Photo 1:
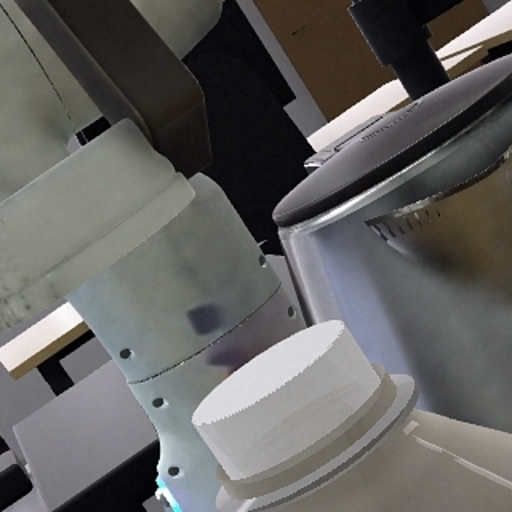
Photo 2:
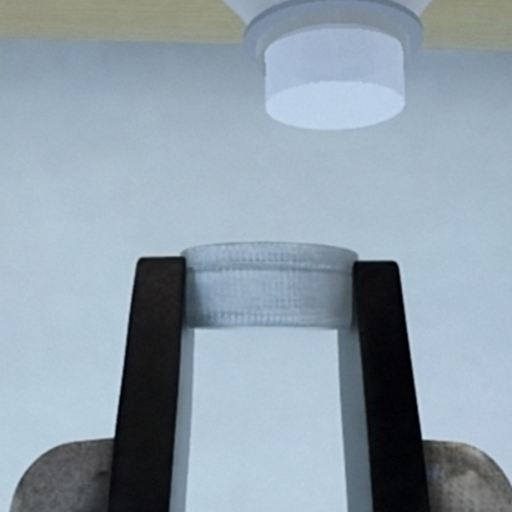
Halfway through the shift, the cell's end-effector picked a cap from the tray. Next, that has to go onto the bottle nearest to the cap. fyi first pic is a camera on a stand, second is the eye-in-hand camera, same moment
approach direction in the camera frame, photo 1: [0.54, 0.81, 0.20]
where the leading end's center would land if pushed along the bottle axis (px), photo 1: [204, 424]
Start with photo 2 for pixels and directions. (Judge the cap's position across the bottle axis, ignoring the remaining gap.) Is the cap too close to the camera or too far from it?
Too far
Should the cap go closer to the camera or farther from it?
Closer
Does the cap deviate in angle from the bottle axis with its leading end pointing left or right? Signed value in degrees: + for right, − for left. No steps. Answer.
1
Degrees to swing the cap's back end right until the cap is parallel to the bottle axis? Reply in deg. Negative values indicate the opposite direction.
1
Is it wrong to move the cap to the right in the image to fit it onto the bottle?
No
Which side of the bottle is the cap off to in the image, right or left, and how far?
Left, 10.7 mm
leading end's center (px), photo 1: [95, 263]
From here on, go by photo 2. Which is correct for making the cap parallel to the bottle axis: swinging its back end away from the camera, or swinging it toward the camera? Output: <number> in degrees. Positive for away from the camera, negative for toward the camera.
-1
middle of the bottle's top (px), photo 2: [334, 108]
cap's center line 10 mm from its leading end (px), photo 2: [268, 318]
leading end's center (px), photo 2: [269, 254]
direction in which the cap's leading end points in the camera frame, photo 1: [0.55, 0.80, 0.22]
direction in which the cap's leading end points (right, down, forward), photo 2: [0.00, -0.98, 0.21]
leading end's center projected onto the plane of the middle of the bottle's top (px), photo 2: [268, 117]
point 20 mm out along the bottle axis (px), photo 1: [176, 234]
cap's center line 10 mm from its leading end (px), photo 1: [43, 190]
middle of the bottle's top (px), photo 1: [266, 370]
